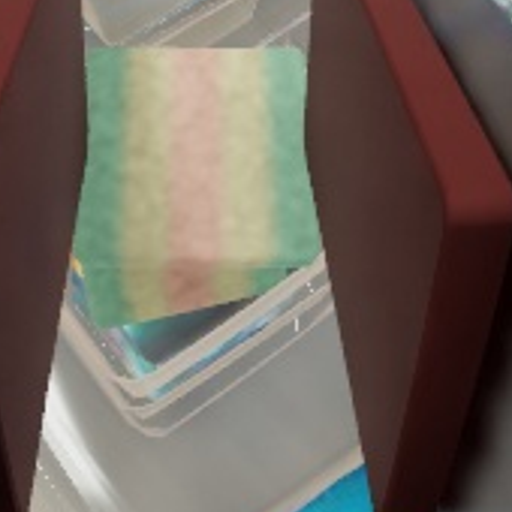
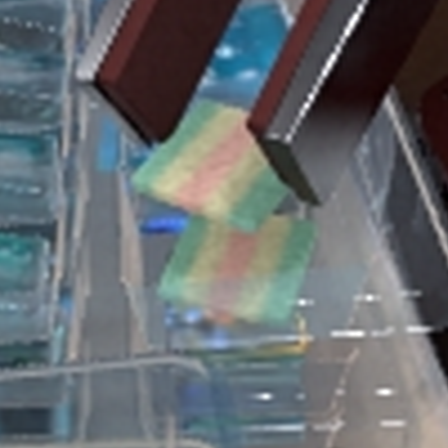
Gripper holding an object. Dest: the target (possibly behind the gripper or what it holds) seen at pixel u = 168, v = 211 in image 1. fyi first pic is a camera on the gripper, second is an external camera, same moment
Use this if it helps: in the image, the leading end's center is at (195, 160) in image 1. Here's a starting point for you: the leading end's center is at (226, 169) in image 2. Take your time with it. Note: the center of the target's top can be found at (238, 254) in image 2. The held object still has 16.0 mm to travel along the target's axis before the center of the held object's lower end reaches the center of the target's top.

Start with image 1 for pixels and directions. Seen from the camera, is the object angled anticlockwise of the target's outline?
No
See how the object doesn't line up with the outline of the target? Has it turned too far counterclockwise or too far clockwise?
clockwise
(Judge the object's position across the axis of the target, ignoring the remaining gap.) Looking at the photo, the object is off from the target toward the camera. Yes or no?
Yes
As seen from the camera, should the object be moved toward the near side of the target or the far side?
far
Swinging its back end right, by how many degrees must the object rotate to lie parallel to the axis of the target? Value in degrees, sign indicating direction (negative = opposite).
0
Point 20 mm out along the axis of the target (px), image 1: (163, 120)
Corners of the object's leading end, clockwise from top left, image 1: (88, 60), (301, 61), (317, 269), (75, 269)
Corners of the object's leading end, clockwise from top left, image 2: (203, 110), (324, 146), (254, 238), (130, 191)
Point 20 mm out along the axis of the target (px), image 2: (237, 162)
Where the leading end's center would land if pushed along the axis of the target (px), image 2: (228, 241)
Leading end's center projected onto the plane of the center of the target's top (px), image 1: (194, 227)
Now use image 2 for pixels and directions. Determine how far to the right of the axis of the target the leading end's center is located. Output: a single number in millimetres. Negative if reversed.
-1.5
